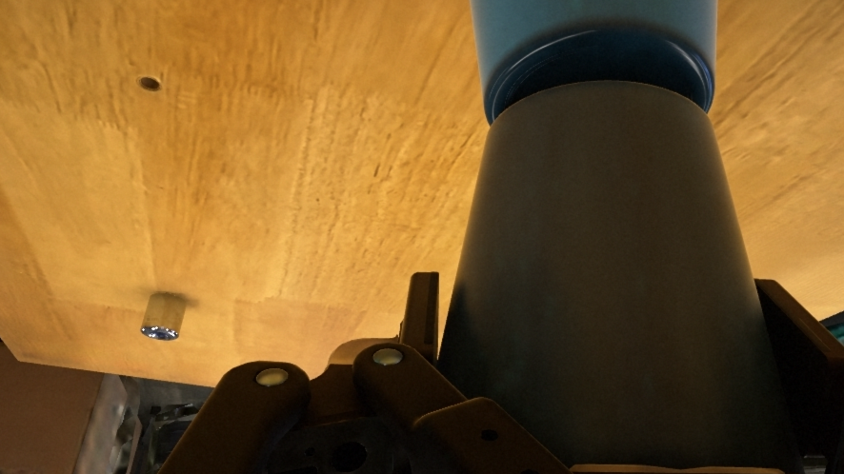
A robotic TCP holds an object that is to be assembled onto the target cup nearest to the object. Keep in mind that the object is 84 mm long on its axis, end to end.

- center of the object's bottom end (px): (596, 140)
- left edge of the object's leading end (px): (488, 145)
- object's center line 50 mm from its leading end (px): (598, 337)
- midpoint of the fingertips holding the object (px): (583, 296)
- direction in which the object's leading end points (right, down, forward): [0.06, -0.93, 0.37]
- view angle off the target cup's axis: 52.0 deg
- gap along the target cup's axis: 3.9 mm
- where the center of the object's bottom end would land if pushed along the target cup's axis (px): (595, 127)
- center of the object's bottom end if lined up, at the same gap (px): (597, 125)

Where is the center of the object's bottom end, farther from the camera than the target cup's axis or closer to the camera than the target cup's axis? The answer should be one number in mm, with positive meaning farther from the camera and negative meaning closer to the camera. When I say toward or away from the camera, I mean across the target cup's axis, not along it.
6.1

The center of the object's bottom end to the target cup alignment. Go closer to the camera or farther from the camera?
closer

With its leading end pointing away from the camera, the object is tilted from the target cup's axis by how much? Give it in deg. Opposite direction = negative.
-6.3

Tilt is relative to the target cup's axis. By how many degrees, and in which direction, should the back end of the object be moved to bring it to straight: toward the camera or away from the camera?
6.3°, toward the camera

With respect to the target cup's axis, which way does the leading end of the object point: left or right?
right
